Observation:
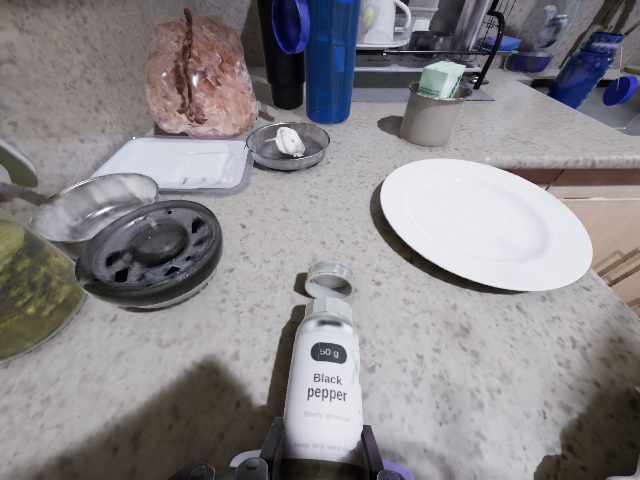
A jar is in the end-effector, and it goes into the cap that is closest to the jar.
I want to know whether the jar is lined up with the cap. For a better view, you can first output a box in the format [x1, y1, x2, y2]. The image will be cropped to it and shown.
[180, 190, 470, 480]
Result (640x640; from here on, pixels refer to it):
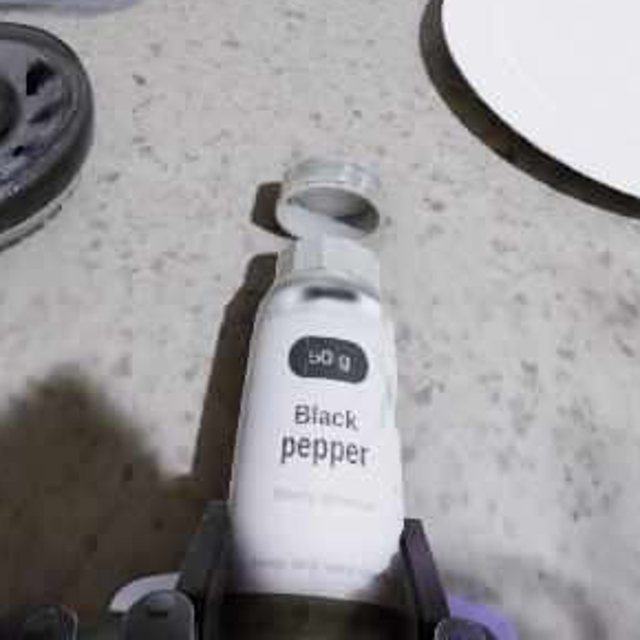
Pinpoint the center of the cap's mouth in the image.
(329, 217)
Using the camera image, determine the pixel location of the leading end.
(327, 266)
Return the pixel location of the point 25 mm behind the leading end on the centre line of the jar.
(324, 335)
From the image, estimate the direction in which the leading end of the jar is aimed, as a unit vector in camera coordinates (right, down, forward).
[0.07, -0.65, 0.76]
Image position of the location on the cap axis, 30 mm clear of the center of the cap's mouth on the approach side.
(324, 290)
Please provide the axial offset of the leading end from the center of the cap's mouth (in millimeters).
21 mm
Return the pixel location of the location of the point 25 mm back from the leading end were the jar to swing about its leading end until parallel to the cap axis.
(323, 337)
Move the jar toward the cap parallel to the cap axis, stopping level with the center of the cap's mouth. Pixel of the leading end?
(330, 217)
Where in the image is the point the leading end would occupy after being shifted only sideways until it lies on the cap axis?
(326, 266)
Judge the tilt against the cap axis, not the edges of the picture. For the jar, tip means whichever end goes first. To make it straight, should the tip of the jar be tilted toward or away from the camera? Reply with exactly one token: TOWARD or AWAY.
TOWARD
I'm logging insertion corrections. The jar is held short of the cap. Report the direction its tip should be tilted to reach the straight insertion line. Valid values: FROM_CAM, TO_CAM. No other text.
TO_CAM
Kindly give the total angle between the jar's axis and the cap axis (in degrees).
4°
